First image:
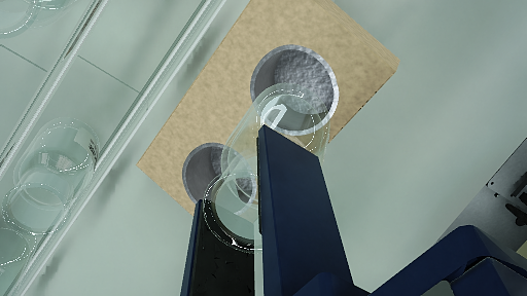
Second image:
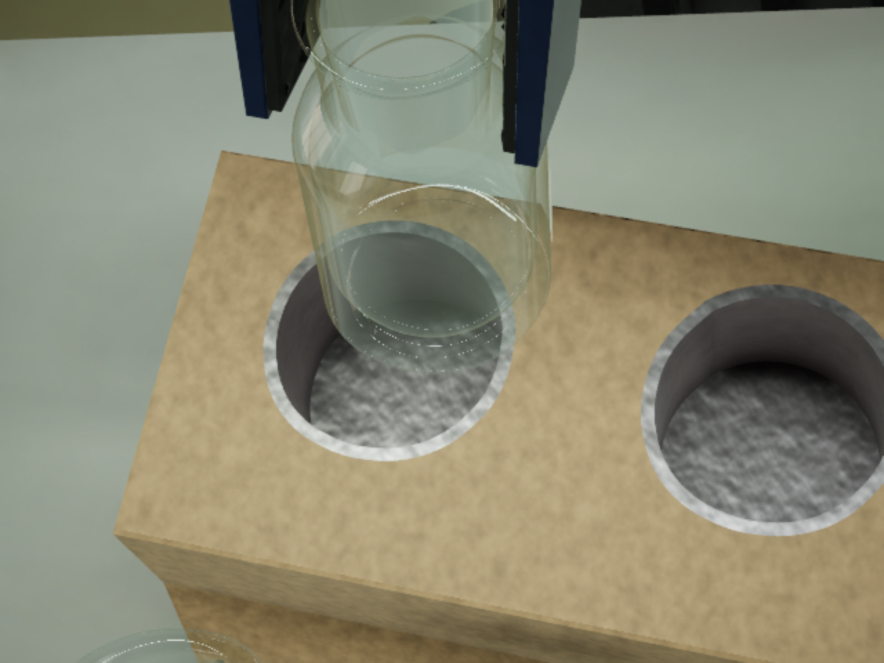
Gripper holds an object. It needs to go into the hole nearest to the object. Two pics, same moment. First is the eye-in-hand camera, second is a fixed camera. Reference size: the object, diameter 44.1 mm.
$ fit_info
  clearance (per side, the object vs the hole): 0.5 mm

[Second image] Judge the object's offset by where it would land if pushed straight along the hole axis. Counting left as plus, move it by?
13 mm
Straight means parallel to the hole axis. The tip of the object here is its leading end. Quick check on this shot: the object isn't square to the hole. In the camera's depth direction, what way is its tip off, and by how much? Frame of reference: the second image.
Toward the camera, 6°
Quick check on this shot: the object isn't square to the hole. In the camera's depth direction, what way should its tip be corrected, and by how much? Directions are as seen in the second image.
Away from the camera, 6°
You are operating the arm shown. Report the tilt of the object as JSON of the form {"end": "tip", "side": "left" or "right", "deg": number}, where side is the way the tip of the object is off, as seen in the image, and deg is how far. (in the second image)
{"end": "tip", "side": "left", "deg": 6}
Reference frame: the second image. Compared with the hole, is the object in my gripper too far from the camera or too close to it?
It's too far from the camera.
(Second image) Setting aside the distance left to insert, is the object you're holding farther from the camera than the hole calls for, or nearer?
Farther
